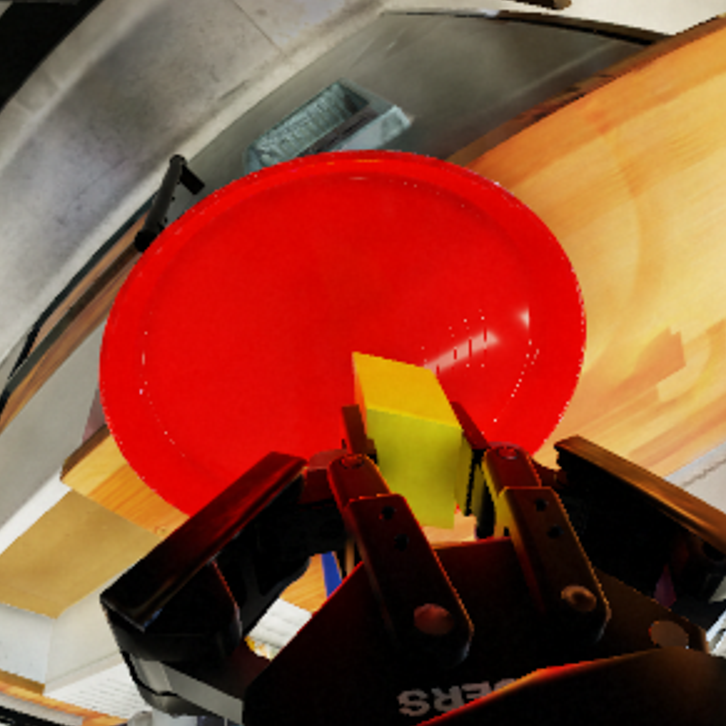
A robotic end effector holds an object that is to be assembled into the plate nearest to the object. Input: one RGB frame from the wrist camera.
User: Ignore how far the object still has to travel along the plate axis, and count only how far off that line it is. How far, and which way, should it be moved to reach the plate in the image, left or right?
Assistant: 12 mm left
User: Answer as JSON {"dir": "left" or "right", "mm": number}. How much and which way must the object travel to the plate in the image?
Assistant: {"dir": "left", "mm": 12}
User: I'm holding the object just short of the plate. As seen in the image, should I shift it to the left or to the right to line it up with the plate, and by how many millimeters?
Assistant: To the left, 12 mm
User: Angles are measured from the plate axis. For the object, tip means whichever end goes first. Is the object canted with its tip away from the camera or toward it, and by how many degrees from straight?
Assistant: Tip away from the camera, 14.1°
